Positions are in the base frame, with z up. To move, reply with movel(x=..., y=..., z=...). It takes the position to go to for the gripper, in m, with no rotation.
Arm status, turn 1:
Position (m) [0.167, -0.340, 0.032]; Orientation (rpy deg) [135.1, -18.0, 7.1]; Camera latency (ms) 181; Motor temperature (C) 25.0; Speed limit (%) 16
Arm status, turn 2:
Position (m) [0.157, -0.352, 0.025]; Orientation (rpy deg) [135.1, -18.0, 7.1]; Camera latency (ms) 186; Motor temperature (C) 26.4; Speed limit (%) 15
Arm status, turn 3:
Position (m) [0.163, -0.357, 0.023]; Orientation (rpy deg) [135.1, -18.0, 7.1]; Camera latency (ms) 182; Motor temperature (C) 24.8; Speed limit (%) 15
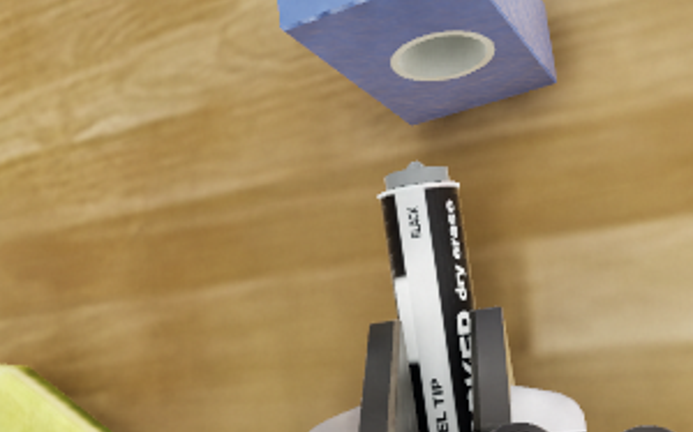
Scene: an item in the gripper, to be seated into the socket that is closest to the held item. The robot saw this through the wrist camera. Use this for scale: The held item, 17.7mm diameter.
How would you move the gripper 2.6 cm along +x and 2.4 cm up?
movel(x=0.189, y=-0.357, z=0.047)
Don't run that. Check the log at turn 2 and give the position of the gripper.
[0.157, -0.352, 0.025]
